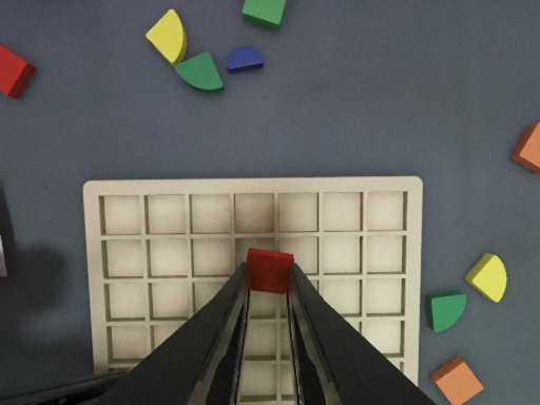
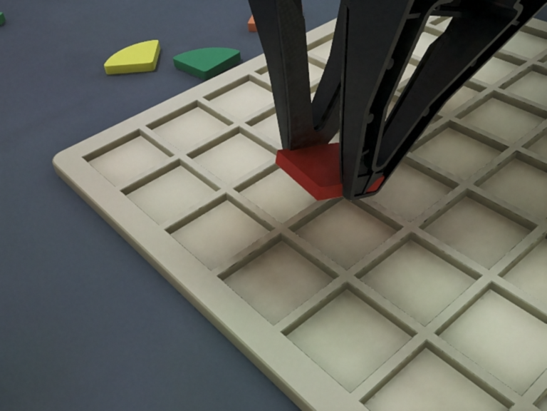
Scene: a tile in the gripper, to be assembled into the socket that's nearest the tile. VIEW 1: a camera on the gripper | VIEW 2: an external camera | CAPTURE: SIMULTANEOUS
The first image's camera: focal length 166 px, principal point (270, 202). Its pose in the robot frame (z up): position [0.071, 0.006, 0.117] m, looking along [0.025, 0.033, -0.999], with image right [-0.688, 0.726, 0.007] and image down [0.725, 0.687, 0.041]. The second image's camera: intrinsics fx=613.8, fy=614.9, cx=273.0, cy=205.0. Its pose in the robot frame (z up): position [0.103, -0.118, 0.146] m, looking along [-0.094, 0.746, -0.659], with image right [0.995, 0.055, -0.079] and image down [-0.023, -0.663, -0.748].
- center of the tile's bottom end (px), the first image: (267, 268)
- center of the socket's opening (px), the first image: (255, 257)
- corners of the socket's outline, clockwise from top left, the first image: (235, 238), (274, 237), (275, 276), (235, 276)
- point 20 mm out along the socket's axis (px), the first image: (252, 270)
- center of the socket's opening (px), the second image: (345, 227)
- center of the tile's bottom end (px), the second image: (327, 176)
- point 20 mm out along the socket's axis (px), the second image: (345, 180)
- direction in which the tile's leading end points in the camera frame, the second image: [-0.15, 0.85, 0.50]
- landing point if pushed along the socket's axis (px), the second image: (328, 214)
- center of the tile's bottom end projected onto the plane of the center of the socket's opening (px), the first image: (267, 258)

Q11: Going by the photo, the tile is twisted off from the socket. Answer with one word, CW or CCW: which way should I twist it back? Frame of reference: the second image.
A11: CCW

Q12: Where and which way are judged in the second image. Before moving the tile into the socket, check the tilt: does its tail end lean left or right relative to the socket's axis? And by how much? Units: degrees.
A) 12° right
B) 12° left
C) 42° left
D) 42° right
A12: A

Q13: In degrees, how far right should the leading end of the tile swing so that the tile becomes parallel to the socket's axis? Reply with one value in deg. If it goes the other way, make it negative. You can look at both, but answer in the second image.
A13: +12

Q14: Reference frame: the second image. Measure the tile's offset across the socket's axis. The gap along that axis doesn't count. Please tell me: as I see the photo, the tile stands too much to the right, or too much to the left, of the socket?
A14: Too much to the left

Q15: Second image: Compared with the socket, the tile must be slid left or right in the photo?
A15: Right

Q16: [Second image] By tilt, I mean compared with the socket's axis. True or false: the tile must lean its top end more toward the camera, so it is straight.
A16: True

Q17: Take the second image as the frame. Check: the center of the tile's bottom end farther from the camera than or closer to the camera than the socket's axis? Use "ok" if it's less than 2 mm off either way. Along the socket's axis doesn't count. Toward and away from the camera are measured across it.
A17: farther

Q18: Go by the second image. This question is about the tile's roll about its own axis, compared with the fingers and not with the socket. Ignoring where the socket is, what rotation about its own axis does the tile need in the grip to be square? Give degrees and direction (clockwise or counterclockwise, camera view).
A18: 10° counterclockwise

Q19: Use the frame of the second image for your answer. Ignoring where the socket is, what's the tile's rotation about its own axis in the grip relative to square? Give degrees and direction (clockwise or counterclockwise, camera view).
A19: 10° clockwise
